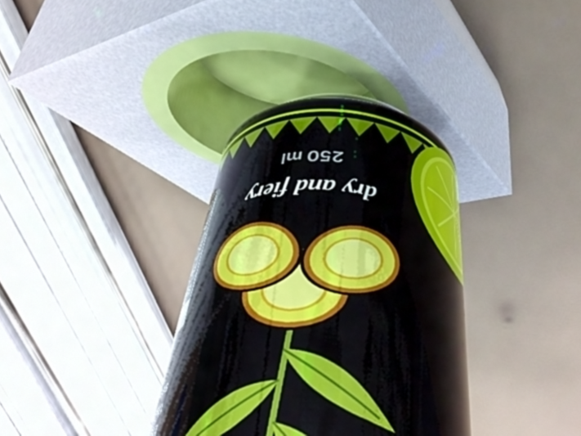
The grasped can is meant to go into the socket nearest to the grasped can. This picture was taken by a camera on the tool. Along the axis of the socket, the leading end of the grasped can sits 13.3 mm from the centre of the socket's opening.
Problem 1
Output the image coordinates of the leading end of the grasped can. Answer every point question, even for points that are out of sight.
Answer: [341, 156]

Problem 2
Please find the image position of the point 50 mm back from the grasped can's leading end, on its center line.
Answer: [321, 349]

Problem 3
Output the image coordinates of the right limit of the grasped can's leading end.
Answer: [432, 169]

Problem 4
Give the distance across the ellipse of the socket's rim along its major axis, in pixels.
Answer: 220 px

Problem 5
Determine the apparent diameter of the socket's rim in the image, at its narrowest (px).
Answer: 116 px

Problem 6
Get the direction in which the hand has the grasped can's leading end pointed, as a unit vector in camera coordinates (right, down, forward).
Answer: [0.06, -0.74, 0.67]

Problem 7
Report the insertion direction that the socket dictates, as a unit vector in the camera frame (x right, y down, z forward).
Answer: [0.08, -0.84, 0.54]

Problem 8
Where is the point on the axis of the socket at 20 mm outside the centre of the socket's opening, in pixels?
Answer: [265, 184]

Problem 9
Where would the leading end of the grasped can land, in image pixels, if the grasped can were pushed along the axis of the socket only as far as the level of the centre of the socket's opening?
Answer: [345, 112]

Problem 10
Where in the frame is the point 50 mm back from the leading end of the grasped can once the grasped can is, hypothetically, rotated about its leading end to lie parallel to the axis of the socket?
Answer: [318, 362]

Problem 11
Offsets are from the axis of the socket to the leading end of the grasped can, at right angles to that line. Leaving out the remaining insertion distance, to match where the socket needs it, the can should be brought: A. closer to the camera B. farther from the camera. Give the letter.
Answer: B

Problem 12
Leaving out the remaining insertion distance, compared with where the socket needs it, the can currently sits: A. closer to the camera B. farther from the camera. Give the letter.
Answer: A

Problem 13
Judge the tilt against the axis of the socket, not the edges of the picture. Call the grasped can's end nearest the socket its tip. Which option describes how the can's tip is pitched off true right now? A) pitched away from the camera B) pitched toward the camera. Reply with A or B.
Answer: A
